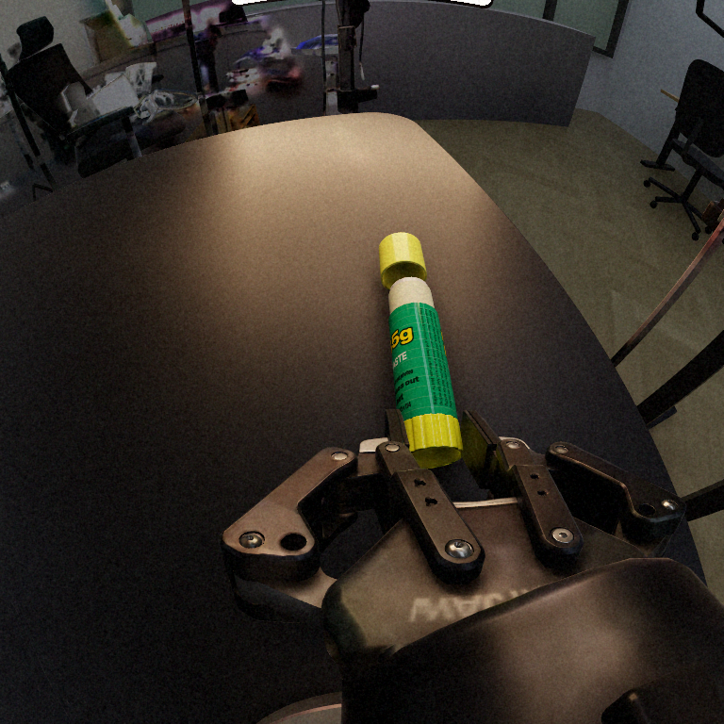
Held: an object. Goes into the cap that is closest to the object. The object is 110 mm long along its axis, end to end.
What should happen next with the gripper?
Swing the object's tail end 3° farther from the camera, pivoting on its leading end. Move the object 2 mm left and 2 mm closer to the camera. Then slide it straight in.
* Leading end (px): (409, 290)
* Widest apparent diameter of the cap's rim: 43 px
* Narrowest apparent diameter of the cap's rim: 29 px
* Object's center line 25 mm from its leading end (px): (413, 320)
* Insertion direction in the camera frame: [-0.02, -0.85, 0.53]
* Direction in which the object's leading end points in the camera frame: [-0.03, -0.82, 0.58]
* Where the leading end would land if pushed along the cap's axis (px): (407, 279)
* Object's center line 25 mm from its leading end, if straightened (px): (413, 321)
